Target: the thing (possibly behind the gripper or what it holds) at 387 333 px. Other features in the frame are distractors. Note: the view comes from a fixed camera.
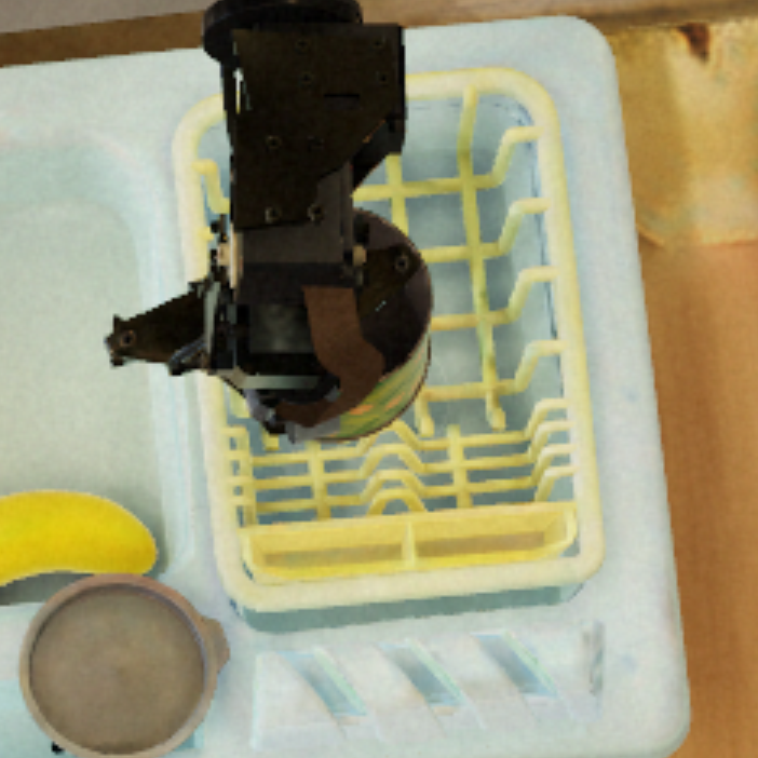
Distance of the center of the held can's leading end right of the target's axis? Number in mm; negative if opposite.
-18
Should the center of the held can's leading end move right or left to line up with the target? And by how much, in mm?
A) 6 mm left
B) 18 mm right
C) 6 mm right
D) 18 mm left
B
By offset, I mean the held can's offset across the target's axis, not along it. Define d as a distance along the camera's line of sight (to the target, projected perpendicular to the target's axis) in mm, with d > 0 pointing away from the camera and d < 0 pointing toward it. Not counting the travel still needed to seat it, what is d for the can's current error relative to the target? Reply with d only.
-17
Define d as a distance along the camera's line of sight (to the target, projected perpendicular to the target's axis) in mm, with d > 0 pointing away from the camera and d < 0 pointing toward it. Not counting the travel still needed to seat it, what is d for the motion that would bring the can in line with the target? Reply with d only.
17
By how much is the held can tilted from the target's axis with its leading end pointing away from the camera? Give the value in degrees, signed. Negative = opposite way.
0
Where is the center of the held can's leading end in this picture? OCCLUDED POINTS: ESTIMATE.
(330, 347)
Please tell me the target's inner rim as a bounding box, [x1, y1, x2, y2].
[190, 82, 588, 589]
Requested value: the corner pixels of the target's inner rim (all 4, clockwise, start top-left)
(190, 113), (532, 82), (588, 556), (240, 589)
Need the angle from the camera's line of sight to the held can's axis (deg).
17°
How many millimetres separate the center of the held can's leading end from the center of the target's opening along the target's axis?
Unclear from this far: probably 0 to 88 mm. A closer look would settle it.
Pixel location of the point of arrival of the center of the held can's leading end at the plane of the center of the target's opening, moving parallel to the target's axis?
(327, 375)
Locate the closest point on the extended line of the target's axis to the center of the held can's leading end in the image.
(391, 305)
